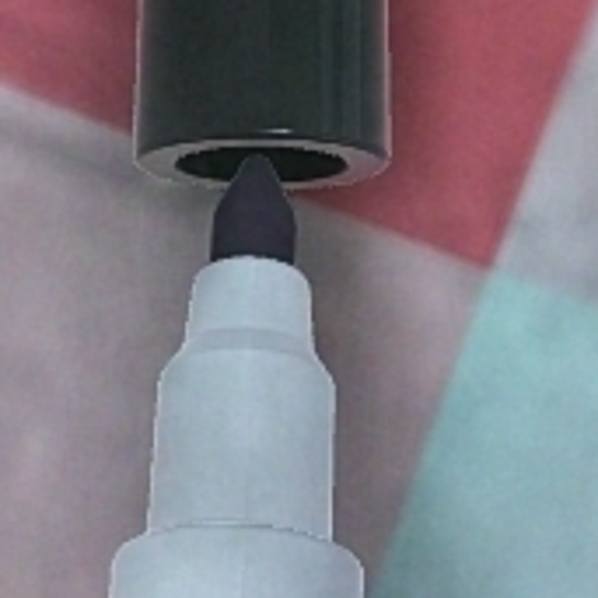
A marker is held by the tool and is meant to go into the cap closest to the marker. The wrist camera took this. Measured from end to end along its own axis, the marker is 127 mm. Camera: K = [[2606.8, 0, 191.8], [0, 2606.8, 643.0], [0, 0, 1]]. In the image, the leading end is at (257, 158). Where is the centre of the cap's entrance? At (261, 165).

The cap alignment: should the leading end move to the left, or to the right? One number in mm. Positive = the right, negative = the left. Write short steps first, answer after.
Leading end at (257, 158), cap at (261, 165)
Gap along the axis ≈ 1.1 mm
Pushed straight in, it lands at (257, 140)
Its miss has a component of 3.9 px to the left
Scale that way ≈ 15.96 px/mm
Offset = 3.9 / 15.96 = 0.2 mm
Final answer: 0.2

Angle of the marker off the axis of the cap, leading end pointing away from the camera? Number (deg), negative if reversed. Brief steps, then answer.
If it were straight, the marker would be seen about 78° from end-on
It's seen about 62° from end-on
Its rear end leans 78 - 62 = 16° nearer to the camera, so its leading end points further from the camera
Final answer: 16

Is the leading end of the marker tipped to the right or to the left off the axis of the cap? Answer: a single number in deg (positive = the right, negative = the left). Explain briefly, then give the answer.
Leading end at (257, 158)
20 mm back along its center line: (242, 463)
If it were straight, that would be at (252, 484)
The difference has a component of 9.4 px to the left
At about 16.65 px/mm, that's 9.4 / 16.65 = 0.6 mm
Its rear end leans asin(0.6 / 20) = 2° that way, so its leading end points to the right
Final answer: 2

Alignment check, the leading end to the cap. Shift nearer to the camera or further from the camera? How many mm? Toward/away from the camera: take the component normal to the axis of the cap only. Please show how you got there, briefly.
Leading end at (257, 158), cap at (261, 165)
Gap along the axis ≈ 1.1 mm
Pushed straight in, it lands at (257, 140)
Its miss has a component of 24.4 px nearer to the camera
Scale that way ≈ 3.43 px/mm
Offset = 24.4 / 3.43 = 7.1 mm
Final answer: further, 7.1 mm

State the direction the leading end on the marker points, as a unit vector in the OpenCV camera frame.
[0.05, -0.95, 0.30]
